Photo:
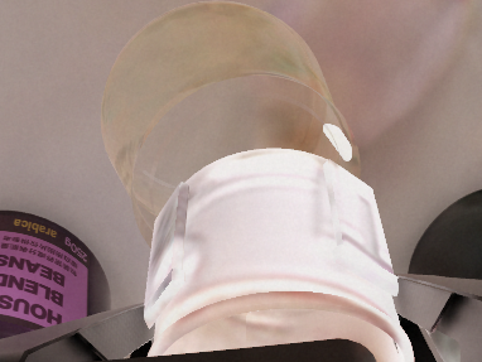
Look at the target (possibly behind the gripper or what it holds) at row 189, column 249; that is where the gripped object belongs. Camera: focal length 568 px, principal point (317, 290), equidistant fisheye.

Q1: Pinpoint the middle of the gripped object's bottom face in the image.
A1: (270, 232)
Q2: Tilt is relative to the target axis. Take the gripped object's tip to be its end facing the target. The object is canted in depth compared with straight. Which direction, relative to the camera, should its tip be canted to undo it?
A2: Away from the camera
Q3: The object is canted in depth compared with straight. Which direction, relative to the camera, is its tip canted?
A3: Toward the camera
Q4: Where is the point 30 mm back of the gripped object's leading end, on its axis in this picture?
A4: (275, 311)
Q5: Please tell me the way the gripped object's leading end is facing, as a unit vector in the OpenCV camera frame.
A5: [-0.10, -0.77, 0.63]
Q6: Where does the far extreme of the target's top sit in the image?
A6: (288, 273)
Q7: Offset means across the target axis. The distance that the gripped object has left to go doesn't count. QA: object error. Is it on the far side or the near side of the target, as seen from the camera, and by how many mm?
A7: Far side, 10.5 mm
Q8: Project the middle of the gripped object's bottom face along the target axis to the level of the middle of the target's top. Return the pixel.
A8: (262, 215)
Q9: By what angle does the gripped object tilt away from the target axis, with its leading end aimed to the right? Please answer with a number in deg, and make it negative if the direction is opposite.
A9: +15
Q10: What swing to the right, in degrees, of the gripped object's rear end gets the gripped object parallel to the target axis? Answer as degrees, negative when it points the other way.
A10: +15
